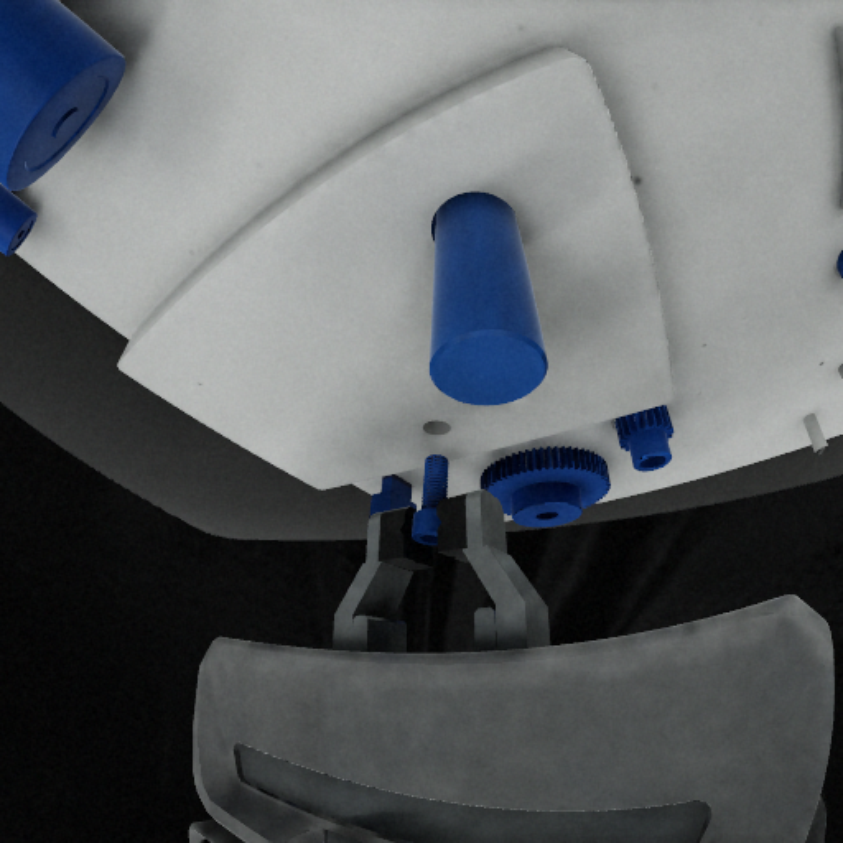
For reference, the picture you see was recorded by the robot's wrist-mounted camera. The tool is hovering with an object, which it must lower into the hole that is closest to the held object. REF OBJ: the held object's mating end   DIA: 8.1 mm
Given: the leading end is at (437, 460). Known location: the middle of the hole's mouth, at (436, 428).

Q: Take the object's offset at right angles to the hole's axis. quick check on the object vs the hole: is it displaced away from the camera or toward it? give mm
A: away from the camera, 10.6 mm
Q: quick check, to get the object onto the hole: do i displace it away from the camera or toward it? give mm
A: toward the camera, 10.6 mm
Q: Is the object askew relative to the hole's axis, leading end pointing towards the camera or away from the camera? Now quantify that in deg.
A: away, 3°
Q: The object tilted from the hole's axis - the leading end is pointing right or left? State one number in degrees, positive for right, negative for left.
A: +2
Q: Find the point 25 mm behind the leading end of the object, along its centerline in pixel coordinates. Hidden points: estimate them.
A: (432, 529)
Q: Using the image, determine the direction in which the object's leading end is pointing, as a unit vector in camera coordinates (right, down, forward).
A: [0.07, -0.82, 0.57]
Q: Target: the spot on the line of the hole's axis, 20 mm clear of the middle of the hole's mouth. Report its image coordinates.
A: (435, 484)
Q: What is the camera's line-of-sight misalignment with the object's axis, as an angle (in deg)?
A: 60°
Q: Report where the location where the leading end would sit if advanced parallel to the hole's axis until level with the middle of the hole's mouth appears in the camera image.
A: (437, 444)
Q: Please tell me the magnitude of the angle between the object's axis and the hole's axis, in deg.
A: 3°
